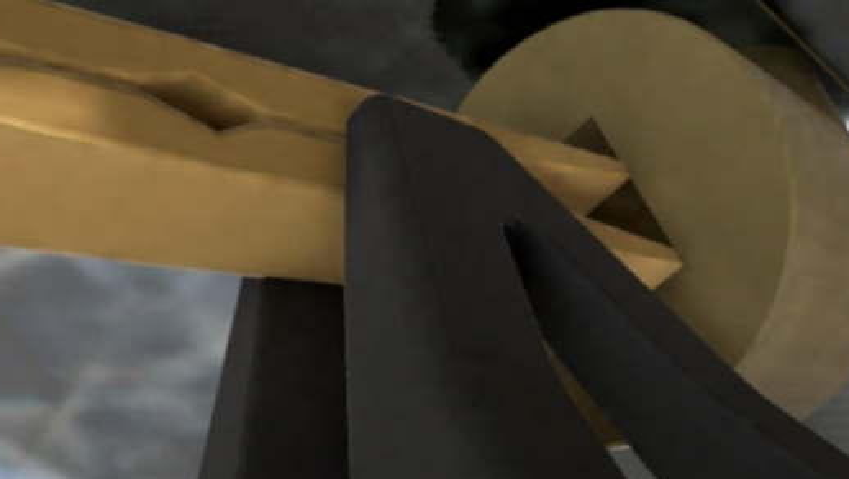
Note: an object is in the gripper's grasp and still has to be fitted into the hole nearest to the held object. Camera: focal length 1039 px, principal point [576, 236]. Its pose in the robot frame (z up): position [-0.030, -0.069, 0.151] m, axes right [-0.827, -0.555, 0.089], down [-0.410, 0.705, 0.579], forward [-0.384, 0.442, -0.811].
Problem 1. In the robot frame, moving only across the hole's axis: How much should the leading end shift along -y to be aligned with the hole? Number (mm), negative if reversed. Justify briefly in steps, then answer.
Move toward the bottom of the picture ≈ -0.6 mm, along [-0.18, 0.83, 0.53]
Move to the far side ≈ 6.3 mm, along [0.54, 0.53, -0.65]
y: -0.6 × 0.83 + 6.3 × 0.53 = 2.8 mm
Answer: -2.8

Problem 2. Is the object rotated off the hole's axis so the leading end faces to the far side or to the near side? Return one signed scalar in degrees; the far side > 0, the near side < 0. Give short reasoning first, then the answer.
If it were straight, the object would be seen about 31° from end-on
It's seen about 33° from end-on
Its back end leans 33 - 31 = 2° to the far side, so its leading end points to the near side
Answer: -2

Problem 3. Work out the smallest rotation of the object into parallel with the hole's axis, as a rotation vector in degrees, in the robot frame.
[1, 0, -2]

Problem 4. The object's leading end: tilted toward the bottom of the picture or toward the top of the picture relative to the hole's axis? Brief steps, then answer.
Leading end at [619, 238]
50 mm back along its center line: [271, 169]
If it were straight, that would be at [288, 149]
The difference has a component of 24.0 px toward the bottom of the picture
At about 13.06 px/mm, that's 24.0 / 13.06 = 1.8 mm
Its back end leans asin(1.8 / 50) = 2° that way, so its leading end points toward the top of the picture
Answer: up

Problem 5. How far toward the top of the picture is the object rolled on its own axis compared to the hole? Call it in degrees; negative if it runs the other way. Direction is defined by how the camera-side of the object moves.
-2

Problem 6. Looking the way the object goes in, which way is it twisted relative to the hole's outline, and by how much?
Clockwise, 2°

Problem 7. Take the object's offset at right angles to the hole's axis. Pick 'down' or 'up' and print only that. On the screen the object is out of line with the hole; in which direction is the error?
down

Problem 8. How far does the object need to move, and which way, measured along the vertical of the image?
0.6 mm toward the top

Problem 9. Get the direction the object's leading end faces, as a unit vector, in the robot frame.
[-0.83, 0.12, -0.55]

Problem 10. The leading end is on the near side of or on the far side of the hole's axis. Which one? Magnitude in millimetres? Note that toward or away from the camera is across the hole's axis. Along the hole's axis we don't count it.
6.3 mm to the near side

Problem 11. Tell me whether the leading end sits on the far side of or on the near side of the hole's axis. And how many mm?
6.3 mm to the near side

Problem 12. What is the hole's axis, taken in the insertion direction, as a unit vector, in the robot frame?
[-0.82, 0.17, -0.55]

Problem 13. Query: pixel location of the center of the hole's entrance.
[583, 223]

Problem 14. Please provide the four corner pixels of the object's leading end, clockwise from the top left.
[561, 214], [622, 161], [683, 265], [616, 317]

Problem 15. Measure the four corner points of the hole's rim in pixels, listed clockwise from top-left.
[500, 198], [591, 115], [676, 251], [574, 333]

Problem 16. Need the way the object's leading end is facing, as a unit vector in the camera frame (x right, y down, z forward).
[0.57, 0.11, 0.81]

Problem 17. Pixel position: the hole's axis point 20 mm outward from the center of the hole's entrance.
[481, 195]

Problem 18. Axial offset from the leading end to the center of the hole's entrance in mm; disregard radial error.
1.3 mm

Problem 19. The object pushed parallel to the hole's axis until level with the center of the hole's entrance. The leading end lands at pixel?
[625, 240]
